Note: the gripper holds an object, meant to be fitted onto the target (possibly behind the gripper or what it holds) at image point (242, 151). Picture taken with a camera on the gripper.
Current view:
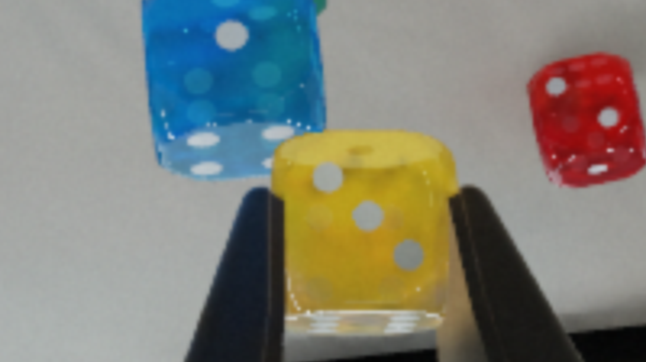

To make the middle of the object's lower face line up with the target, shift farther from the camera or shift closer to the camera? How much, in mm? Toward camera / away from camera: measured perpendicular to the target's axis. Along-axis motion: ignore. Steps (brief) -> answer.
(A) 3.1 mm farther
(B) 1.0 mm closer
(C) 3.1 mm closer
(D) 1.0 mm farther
Leading end at (360, 148), target at (242, 151)
Gap along the axis ≈ 2.3 mm
Pushed straight on, it lands at (356, 122)
Its miss has a component of 15.4 px closer to the camera
Scale that way ≈ 4.94 px/mm
Offset = 15.4 / 4.94 = 3.1 mm
So: A

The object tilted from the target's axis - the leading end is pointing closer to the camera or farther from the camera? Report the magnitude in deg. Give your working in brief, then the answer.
If it were straight, the object would be seen about 67° from end-on
It's seen about 75° from end-on
Its rear end leans 75 - 67 = 8° farther from the camera, so its leading end points closer to the camera
So: closer, 8°

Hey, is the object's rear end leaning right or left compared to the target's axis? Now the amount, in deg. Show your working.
Leading end at (360, 148)
10 mm back along its center line: (362, 273)
If it were straight, that would be at (376, 267)
The difference has a component of 14.4 px left
At about 12.9 px/mm, that's 14.4 / 12.9 = 1.1 mm
Its rear end leans asin(1.1 / 10) = 6° that way, so its leading end points right
So: left, 6°
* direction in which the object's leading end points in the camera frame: [-0.02, -0.97, 0.26]
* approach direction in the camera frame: [-0.14, -0.91, 0.39]
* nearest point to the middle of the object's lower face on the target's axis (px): (244, 178)
